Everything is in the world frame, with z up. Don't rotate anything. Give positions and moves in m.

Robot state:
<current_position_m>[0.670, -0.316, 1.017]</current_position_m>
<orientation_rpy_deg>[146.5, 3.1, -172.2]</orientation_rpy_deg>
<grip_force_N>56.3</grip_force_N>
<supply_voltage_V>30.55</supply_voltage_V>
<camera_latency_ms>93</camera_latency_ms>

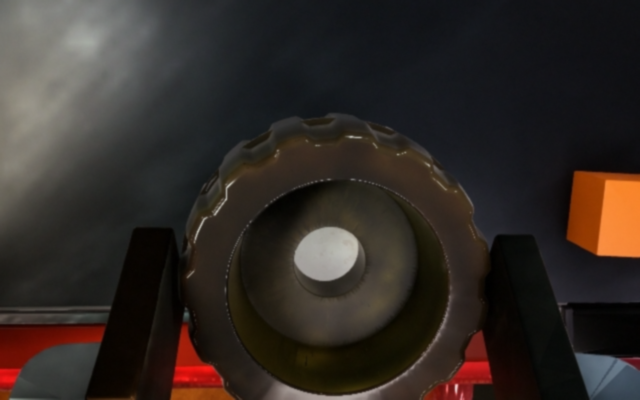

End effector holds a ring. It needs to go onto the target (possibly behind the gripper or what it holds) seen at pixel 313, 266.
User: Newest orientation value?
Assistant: [146.5, 3.1, -172.2]
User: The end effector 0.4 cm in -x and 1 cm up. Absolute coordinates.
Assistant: [0.666, -0.316, 1.027]
